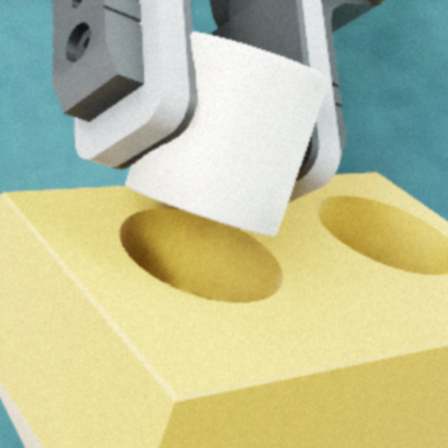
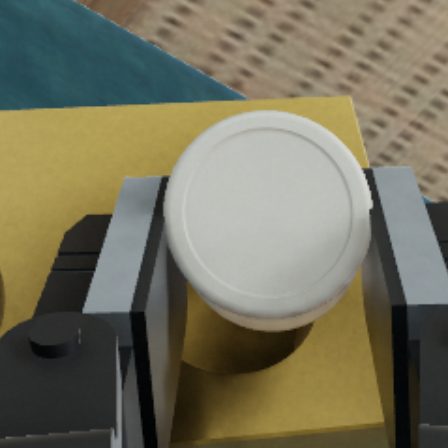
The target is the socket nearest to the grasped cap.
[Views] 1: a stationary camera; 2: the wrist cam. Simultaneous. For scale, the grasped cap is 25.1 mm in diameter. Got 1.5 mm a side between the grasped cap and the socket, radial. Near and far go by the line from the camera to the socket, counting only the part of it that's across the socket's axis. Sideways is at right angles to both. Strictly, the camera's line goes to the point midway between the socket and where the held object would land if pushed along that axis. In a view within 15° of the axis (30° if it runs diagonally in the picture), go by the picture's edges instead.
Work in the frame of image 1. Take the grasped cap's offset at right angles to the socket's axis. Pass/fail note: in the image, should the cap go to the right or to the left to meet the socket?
To the right
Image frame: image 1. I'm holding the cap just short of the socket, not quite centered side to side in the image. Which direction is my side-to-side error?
Leftward.
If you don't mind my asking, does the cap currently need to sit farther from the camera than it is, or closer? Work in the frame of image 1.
farther
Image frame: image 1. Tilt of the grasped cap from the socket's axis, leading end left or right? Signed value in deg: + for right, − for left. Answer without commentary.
0
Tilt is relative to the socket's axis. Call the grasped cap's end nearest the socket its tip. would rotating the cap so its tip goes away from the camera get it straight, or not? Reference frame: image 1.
yes
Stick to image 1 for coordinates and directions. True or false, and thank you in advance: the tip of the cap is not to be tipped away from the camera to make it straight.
False
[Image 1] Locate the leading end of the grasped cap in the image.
(199, 210)
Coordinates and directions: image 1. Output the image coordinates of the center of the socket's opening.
(201, 252)
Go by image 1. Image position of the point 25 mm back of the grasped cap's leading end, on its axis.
(250, 60)
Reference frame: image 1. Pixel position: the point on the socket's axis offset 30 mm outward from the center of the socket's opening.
(257, 89)
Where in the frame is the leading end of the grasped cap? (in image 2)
(269, 239)
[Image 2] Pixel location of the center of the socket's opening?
(225, 278)
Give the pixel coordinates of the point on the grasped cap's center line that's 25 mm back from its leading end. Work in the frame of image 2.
(267, 211)
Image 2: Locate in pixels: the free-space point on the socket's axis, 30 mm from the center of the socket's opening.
(268, 183)
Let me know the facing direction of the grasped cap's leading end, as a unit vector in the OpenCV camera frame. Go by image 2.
[0.11, 0.33, 0.94]
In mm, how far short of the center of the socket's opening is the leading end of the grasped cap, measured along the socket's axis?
9 mm
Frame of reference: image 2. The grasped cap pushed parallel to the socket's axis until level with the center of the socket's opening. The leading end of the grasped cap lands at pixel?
(256, 266)
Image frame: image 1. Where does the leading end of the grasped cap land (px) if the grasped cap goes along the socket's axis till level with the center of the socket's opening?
(183, 259)
